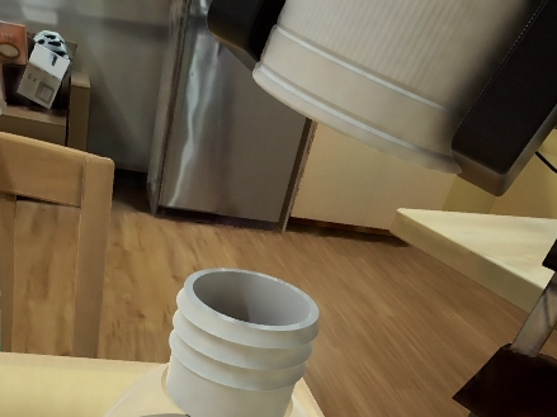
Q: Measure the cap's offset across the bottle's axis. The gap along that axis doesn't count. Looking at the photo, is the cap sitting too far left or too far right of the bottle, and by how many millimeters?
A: Too far right, 8 mm
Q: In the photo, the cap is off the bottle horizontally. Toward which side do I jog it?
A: The left side
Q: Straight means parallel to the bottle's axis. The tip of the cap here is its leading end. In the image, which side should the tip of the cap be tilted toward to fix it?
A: Right
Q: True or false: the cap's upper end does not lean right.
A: false
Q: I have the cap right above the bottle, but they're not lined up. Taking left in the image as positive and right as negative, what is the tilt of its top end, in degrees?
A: -11.1°
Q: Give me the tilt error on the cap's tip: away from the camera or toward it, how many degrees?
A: Away from the camera, 2.5°
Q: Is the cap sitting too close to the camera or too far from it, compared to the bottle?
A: Too close
